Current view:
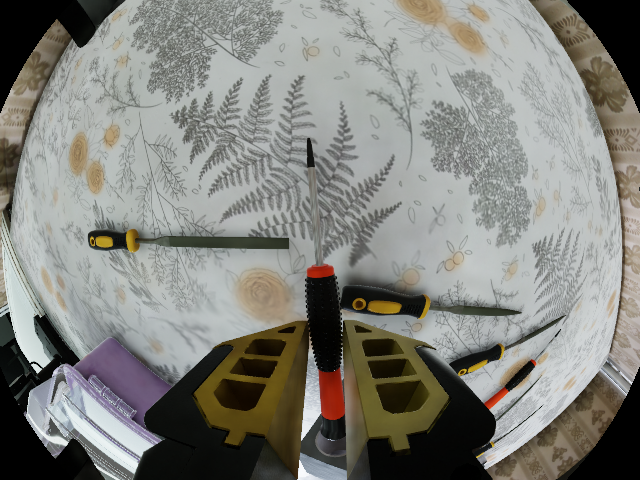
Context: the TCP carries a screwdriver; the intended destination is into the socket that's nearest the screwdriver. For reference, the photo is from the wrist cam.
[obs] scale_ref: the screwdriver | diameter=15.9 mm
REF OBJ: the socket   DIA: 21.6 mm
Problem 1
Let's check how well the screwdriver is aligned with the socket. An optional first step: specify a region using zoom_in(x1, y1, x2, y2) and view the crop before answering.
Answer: zoom_in(280, 350, 410, 480)
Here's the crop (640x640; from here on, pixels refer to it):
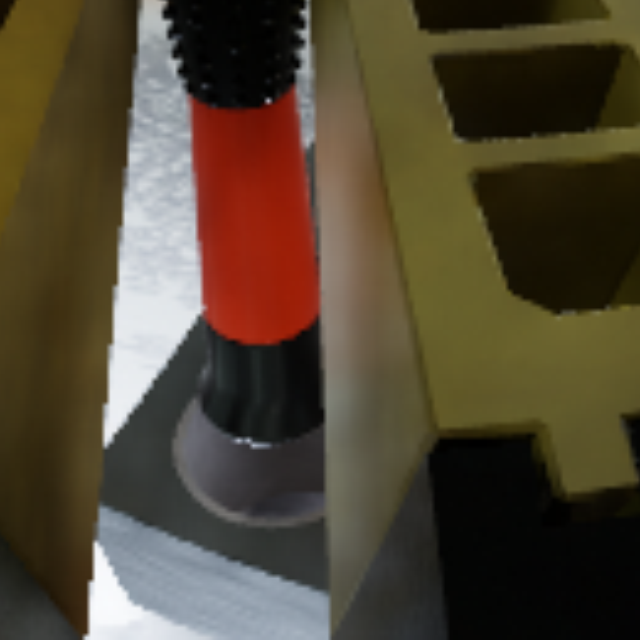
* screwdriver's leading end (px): (270, 398)
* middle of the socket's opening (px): (277, 441)
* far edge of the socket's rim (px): (265, 369)
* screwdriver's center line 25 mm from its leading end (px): (257, 253)
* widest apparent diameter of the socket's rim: 189 px
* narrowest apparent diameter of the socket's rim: 149 px
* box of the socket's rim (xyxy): [184, 368, 372, 518]
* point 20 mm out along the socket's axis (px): (264, 362)
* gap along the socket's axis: 8.0 mm
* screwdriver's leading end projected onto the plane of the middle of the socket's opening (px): (275, 428)
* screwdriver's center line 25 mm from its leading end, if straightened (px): (251, 283)
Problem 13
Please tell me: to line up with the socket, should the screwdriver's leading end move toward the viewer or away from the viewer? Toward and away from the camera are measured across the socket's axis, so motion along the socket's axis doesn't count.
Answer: toward
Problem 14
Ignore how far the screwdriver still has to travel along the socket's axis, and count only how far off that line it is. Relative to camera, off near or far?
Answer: Far
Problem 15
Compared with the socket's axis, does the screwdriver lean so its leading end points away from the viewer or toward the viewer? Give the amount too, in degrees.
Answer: 9° toward
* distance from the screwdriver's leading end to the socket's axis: 1.9 mm
